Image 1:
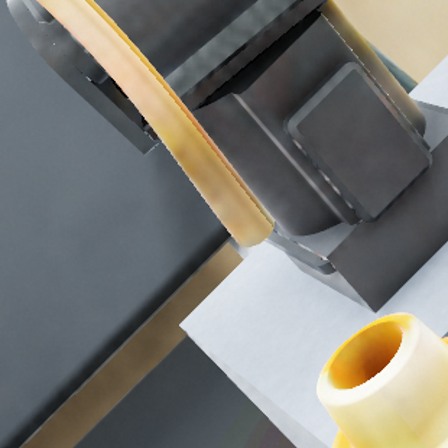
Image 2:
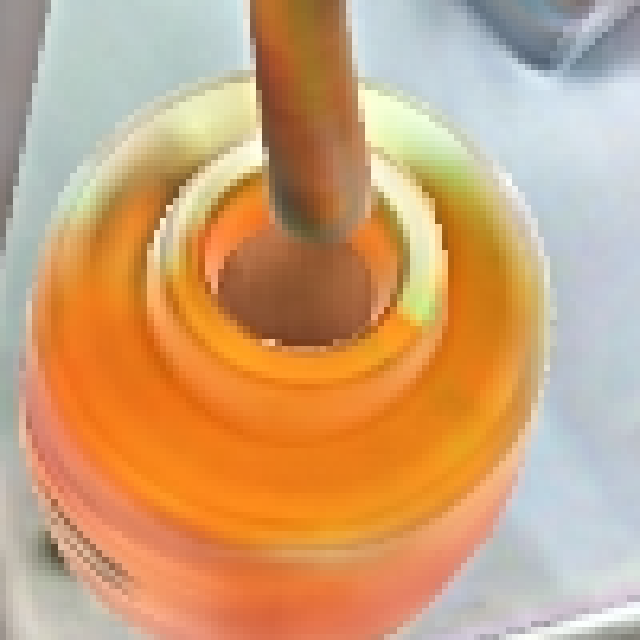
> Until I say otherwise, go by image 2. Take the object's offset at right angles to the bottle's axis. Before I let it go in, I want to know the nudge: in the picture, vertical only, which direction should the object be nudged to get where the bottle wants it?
Up

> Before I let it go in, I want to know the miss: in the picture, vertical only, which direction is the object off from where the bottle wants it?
Down

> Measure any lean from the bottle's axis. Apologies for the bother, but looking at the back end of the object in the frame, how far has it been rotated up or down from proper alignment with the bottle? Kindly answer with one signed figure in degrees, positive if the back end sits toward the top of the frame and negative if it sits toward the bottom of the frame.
+9°

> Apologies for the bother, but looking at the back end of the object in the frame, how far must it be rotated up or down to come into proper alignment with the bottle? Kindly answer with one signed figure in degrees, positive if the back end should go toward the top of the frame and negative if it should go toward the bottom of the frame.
-9°

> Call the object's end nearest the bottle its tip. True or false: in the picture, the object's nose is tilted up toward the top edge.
False
